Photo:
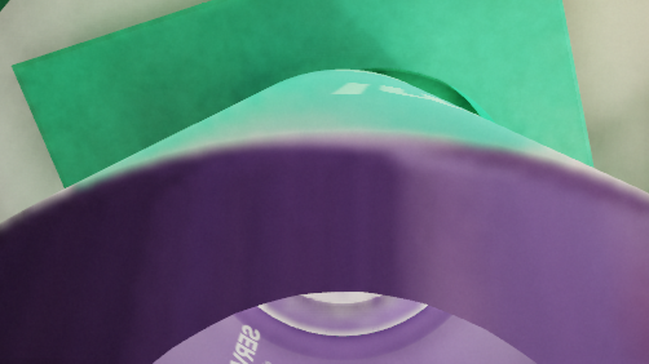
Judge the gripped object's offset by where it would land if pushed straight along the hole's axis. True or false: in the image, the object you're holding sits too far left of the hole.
True

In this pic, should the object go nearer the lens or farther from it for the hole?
Farther

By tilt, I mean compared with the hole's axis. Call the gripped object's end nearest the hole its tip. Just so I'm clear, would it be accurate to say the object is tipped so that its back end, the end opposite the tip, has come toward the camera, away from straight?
Yes

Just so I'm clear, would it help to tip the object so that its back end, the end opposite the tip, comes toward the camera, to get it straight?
No

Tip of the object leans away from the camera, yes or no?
Yes
